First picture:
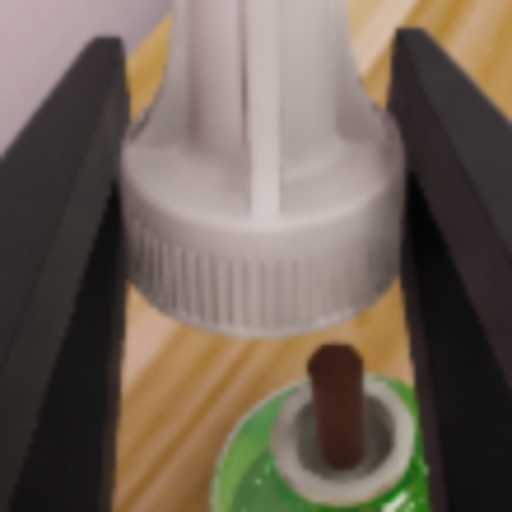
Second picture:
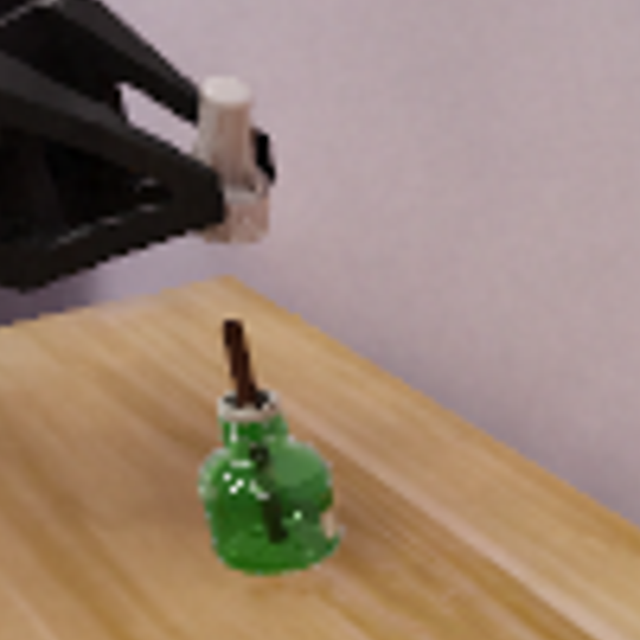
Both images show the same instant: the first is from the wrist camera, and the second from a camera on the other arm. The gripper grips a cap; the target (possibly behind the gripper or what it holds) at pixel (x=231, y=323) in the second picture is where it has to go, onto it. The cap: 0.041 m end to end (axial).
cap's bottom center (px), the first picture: [263, 247]
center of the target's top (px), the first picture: [335, 365]
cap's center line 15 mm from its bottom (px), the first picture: [261, 130]
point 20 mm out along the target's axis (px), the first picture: [327, 294]
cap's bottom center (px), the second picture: [221, 217]
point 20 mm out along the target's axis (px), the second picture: [217, 260]
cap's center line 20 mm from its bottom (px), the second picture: [224, 157]
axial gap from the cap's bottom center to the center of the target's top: 31 mm
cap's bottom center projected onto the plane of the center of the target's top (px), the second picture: [242, 316]
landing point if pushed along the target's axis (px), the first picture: [286, 366]
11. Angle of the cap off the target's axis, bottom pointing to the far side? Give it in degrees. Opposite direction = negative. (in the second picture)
16
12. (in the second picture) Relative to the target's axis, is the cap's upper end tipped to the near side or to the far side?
near side
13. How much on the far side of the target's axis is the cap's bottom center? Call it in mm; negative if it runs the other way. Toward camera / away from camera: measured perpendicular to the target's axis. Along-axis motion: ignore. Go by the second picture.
5
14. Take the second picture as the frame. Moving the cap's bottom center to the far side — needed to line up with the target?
no
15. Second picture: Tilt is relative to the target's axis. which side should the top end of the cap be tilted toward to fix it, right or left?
left
